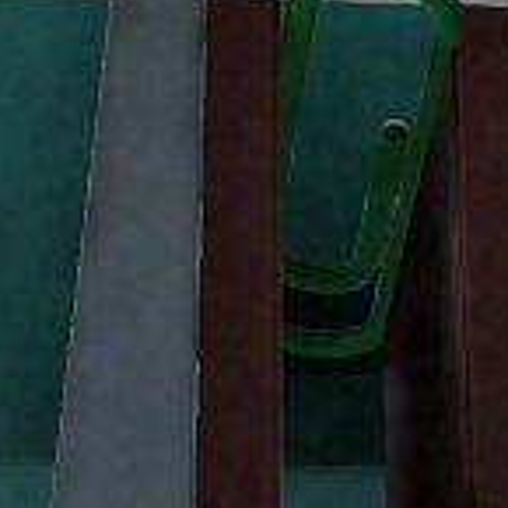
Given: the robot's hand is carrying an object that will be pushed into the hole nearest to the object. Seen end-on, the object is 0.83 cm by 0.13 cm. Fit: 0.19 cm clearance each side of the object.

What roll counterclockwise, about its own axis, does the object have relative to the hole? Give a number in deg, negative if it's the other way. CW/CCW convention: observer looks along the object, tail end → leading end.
-12

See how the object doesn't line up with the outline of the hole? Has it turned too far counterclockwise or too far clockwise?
clockwise

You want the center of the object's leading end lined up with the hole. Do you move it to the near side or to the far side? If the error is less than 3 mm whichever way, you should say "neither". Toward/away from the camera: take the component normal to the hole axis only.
neither

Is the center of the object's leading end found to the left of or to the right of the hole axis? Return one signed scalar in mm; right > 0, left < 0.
0.4

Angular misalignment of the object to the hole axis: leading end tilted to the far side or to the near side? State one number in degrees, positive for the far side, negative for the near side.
-1

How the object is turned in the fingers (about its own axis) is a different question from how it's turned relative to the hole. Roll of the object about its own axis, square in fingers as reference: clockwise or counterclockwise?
Clockwise

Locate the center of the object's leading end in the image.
(299, 348)

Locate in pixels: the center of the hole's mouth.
(295, 326)

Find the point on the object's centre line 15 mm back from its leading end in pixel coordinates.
(332, 173)

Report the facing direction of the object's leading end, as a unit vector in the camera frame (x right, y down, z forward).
[-0.10, 0.61, 0.79]

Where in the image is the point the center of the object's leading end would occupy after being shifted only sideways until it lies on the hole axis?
(297, 315)

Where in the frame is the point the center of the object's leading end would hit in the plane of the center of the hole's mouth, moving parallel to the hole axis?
(297, 359)
